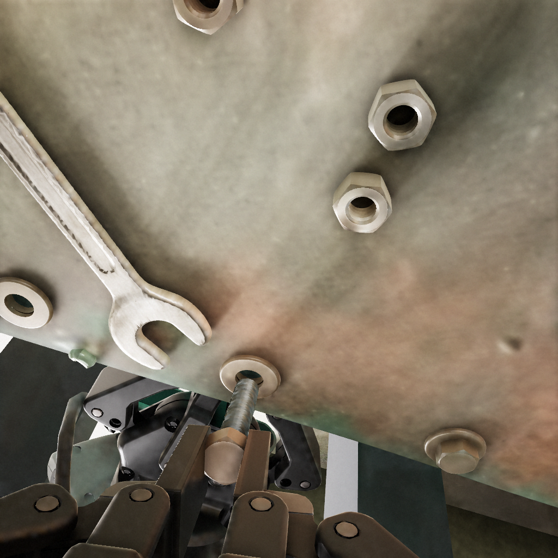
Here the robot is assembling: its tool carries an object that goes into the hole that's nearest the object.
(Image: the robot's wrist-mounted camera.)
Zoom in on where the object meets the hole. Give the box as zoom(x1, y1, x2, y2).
zoom(170, 350, 330, 510)
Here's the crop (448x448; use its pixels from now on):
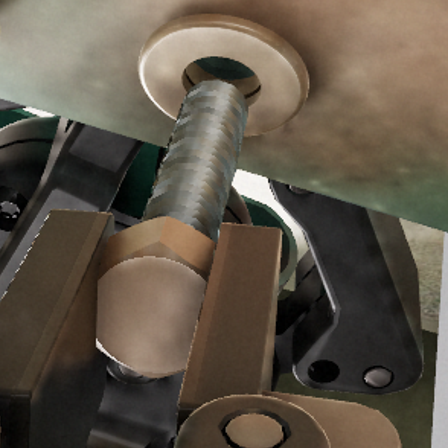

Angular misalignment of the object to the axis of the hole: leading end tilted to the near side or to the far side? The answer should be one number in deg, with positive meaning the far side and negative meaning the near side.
22

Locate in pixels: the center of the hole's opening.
[221, 83]

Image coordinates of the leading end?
[215, 108]

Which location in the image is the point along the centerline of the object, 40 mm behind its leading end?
[164, 279]

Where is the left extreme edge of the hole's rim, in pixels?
[182, 73]

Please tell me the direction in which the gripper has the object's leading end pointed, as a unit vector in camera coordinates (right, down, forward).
[0.08, -0.26, 0.96]

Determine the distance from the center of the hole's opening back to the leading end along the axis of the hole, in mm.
5.1 mm

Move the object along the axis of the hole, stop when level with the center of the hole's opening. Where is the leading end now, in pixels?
[222, 79]
